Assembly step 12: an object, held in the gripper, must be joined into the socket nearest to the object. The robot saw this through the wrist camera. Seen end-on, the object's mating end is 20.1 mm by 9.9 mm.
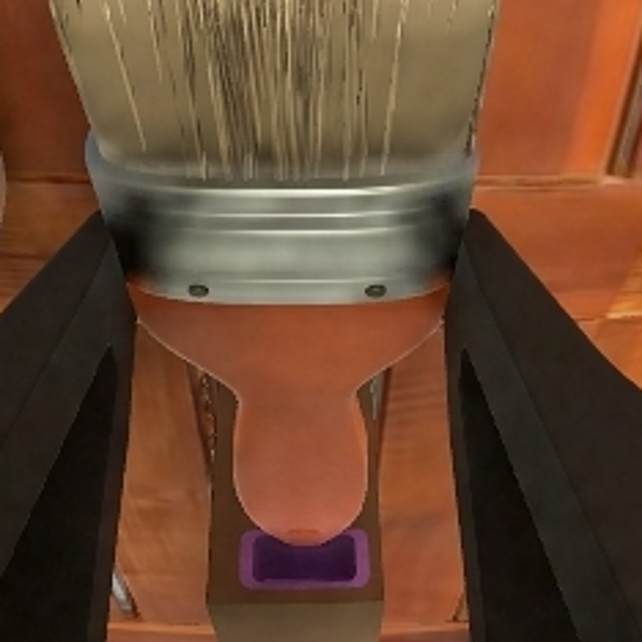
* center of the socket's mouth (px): [304, 558]
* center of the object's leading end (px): [305, 529]
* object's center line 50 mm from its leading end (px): [300, 455]
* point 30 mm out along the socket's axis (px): [300, 499]
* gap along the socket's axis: 5.8 mm
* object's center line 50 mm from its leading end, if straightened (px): [299, 411]
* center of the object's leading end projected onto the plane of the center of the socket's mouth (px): [305, 540]
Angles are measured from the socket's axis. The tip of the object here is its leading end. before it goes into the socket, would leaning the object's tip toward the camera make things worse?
no
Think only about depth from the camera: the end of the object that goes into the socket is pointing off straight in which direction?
Away from the camera
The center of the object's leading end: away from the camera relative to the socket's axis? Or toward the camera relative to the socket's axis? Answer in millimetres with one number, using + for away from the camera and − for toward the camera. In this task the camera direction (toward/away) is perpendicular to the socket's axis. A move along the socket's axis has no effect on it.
4.3
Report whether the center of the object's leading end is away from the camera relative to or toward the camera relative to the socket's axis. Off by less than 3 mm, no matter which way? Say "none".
away
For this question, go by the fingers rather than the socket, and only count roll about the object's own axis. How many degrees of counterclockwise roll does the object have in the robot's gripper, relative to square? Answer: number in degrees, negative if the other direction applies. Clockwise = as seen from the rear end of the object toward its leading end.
0
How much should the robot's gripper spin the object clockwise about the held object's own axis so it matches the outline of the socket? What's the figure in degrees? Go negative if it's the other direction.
-1
